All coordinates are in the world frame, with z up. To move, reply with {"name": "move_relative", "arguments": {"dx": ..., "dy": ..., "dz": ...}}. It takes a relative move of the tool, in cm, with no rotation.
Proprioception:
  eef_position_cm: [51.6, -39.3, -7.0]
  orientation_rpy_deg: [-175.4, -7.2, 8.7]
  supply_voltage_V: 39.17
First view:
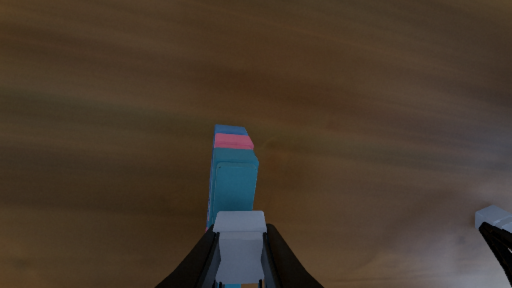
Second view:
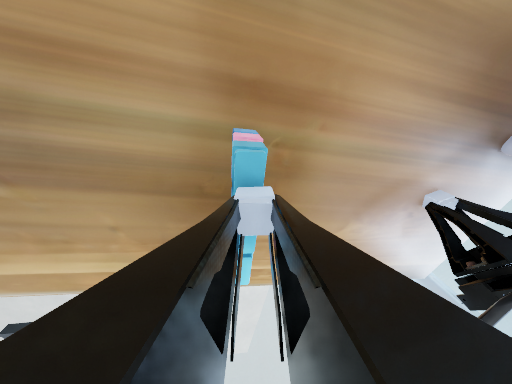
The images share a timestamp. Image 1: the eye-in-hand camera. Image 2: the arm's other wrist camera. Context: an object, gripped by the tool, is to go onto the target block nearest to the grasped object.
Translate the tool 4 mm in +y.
{"name": "move_relative", "arguments": {"dx": 0.0, "dy": 0.4, "dz": 0.0}}
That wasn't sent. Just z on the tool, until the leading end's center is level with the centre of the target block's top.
{"name": "move_relative", "arguments": {"dx": 0.0, "dy": 0.0, "dz": -0.5}}
